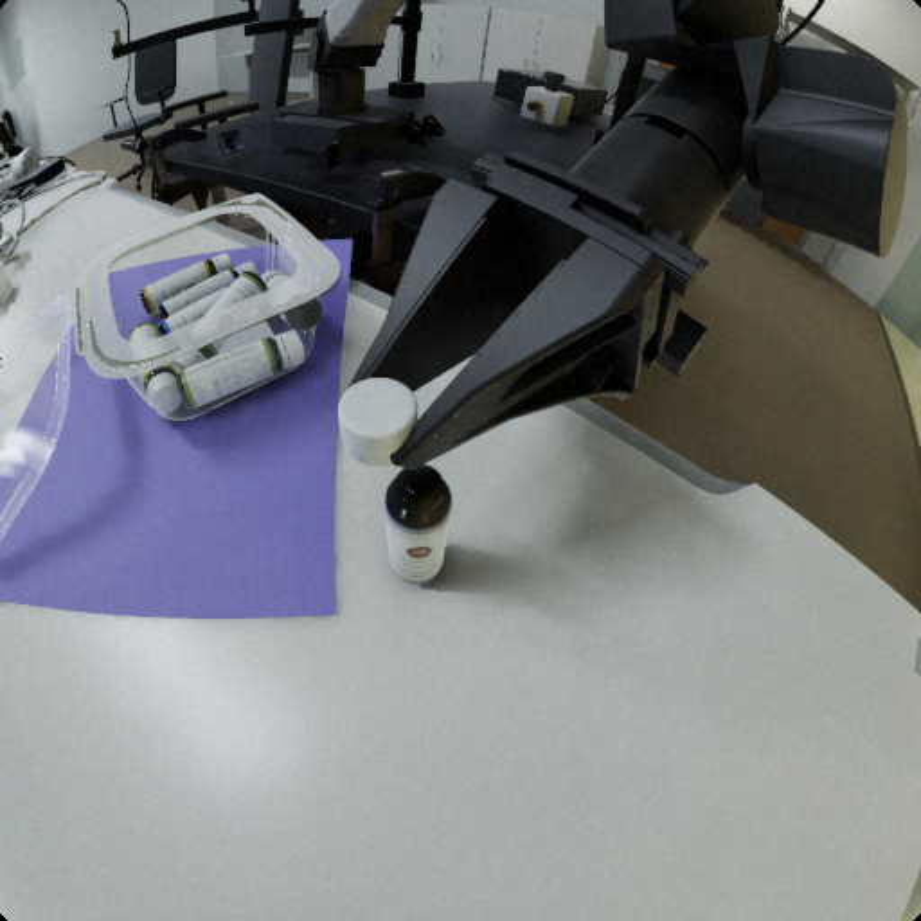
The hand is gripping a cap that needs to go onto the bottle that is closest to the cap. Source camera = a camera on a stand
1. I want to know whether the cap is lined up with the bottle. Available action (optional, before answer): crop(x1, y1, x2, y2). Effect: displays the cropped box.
crop(260, 340, 470, 550)
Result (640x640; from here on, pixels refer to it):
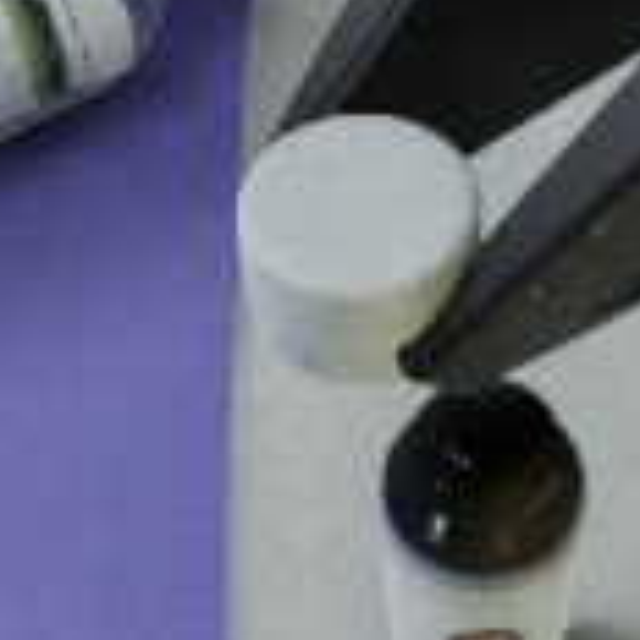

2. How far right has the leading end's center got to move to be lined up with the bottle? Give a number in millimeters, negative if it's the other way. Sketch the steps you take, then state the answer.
Leading end at [363, 292], bottle at [486, 437]
Gap along the axis ≈ 23.8 mm
Pushed straight on, it lands at [373, 426]
Its miss has a component of 112.3 px left
Scale that way ≈ 9.34 px/mm
Offset = 112.3 / 9.34 = 12.0 mm
Answer: +12.0

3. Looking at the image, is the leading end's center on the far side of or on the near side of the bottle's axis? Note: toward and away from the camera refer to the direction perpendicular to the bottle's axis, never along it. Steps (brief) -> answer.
Leading end at [363, 292], bottle at [486, 437]
Gap along the axis ≈ 23.8 mm
Pushed straight on, it lands at [373, 426]
Its miss has a component of 13.0 px to the far side
Scale that way ≈ 7.91 px/mm
Offset = 13.0 / 7.91 = 1.6 mm
Answer: Far side

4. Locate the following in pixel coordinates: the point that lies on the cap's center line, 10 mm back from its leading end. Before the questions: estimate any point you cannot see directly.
[359, 223]

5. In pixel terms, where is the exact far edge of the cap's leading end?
[365, 206]

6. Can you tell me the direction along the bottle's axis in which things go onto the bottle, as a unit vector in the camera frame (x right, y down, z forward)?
[-0.10, 0.56, 0.82]

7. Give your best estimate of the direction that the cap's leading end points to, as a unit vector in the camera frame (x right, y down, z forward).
[-0.11, 0.56, 0.82]

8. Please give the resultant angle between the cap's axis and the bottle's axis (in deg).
1°
